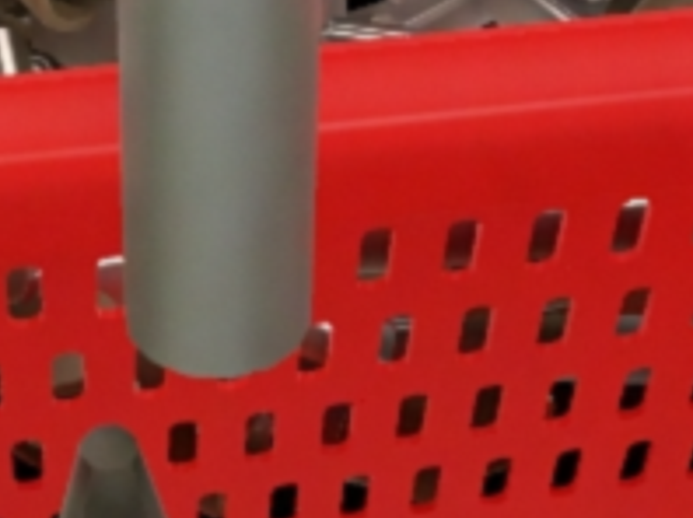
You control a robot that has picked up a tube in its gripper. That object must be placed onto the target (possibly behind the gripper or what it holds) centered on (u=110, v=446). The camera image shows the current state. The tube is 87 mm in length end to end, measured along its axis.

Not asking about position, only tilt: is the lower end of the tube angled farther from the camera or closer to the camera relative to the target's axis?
closer
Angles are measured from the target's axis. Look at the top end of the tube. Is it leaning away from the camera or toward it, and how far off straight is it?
Away from the camera, 8 degrees
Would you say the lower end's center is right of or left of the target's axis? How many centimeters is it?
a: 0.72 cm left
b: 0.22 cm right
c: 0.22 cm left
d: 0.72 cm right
d
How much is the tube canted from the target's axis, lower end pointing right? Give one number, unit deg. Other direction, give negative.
0
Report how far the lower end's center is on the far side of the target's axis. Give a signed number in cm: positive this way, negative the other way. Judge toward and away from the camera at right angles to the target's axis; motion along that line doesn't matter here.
0.28
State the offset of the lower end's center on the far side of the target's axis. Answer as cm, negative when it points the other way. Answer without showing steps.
0.28
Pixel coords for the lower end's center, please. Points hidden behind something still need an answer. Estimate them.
(217, 316)
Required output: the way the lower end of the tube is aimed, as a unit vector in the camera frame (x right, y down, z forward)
[-0.03, 0.79, 0.62]
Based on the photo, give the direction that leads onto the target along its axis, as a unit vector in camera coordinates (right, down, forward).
[-0.04, 0.69, 0.72]
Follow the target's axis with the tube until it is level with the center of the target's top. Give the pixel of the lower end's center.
(217, 411)
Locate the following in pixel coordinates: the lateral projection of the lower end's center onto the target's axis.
(106, 352)
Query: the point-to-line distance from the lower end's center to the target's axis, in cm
0.78
